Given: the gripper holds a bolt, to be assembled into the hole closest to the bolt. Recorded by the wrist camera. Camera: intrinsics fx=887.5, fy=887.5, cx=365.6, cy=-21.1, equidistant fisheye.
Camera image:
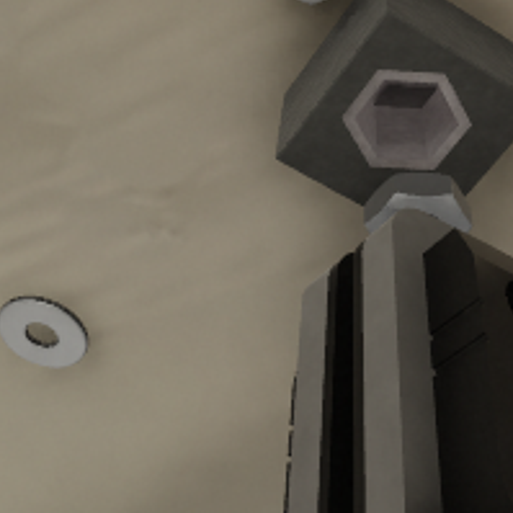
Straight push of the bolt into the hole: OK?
No. Swing the bolt's tail end 11° towards the camera, pivoting on its leading end. Then guide it straight in.
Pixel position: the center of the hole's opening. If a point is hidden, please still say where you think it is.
(406, 121)
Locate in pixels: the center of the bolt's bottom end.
(417, 204)
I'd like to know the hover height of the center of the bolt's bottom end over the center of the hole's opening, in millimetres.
20.9 mm
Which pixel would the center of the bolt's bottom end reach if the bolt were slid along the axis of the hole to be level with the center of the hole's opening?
(408, 120)
